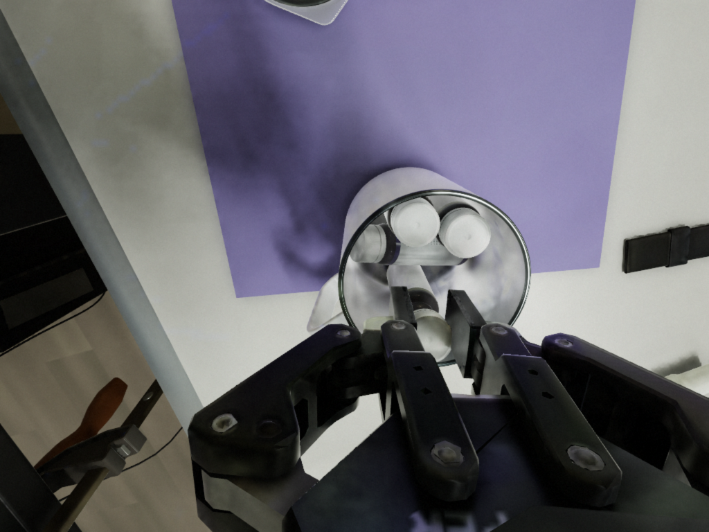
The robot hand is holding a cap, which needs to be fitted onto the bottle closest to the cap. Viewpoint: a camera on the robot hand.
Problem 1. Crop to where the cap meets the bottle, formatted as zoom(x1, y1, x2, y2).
zoom(360, 260, 470, 370)
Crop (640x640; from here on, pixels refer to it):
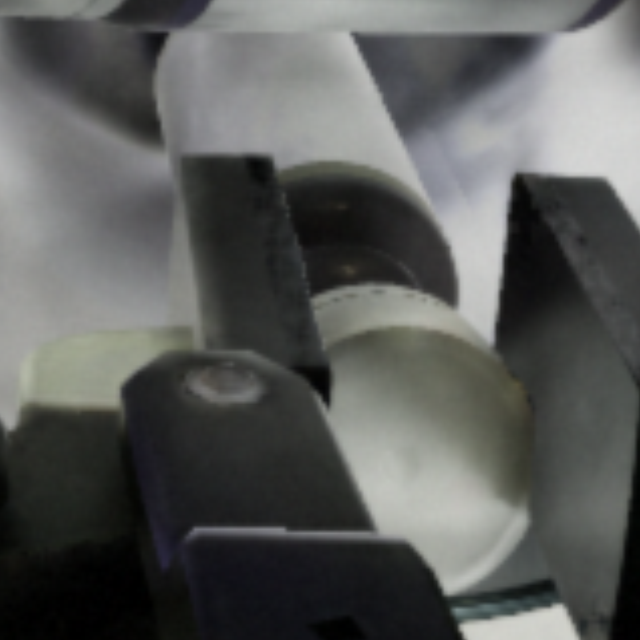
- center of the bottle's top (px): [346, 348]
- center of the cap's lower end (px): [370, 418]
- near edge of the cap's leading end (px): [325, 290]
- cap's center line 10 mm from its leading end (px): [393, 453]
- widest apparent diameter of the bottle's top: 183 px
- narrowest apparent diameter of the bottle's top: 160 px
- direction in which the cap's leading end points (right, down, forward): [0.02, -0.09, 1.00]
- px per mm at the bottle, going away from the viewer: 10.0
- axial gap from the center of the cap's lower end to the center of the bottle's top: 22.3 mm
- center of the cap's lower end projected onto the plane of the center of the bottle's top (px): [328, 291]

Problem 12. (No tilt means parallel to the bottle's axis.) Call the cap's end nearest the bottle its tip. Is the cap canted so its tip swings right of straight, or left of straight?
Left

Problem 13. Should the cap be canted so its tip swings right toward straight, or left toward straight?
Right

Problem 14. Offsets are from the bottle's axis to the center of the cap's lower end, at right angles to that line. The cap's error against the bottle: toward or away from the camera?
Toward

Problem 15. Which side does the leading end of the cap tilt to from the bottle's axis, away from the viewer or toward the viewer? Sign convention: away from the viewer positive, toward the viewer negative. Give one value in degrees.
14

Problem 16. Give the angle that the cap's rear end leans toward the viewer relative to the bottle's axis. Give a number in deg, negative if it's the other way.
14
